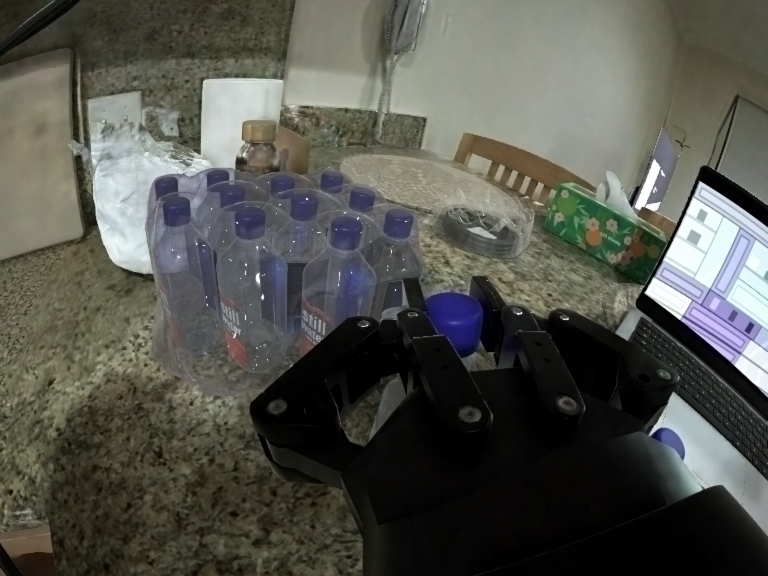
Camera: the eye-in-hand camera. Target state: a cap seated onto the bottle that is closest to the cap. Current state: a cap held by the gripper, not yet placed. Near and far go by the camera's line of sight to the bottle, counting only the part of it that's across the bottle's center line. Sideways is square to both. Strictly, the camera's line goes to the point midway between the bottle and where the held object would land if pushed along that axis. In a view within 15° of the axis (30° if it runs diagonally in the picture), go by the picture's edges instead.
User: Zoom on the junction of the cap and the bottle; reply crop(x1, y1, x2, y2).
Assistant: crop(360, 290, 490, 420)
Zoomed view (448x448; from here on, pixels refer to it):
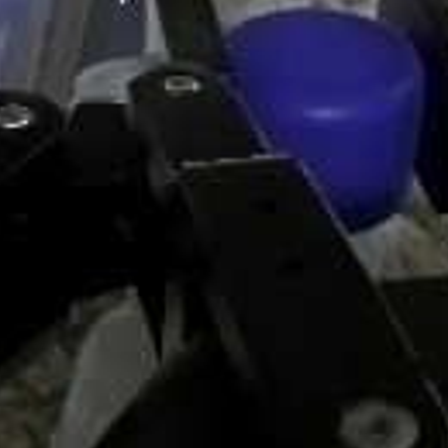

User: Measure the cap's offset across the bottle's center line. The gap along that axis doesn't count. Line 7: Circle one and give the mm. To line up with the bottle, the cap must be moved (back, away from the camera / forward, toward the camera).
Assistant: Back, away from the camera, 8.1 mm

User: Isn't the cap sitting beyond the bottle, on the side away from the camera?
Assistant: No

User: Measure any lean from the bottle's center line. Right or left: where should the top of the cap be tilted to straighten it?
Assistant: right

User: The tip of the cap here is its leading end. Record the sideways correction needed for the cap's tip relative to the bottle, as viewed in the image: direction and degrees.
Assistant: Left, 15°
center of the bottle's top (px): [332, 246]
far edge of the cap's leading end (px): [334, 123]

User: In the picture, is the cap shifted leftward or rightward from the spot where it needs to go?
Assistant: It's shifted leftward.
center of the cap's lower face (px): [308, 176]
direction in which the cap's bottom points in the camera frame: [0.04, 0.90, 0.44]
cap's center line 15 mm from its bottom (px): [315, 84]
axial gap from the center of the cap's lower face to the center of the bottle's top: 17.7 mm
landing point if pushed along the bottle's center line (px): [273, 259]
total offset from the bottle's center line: 11.1 mm
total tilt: 15°
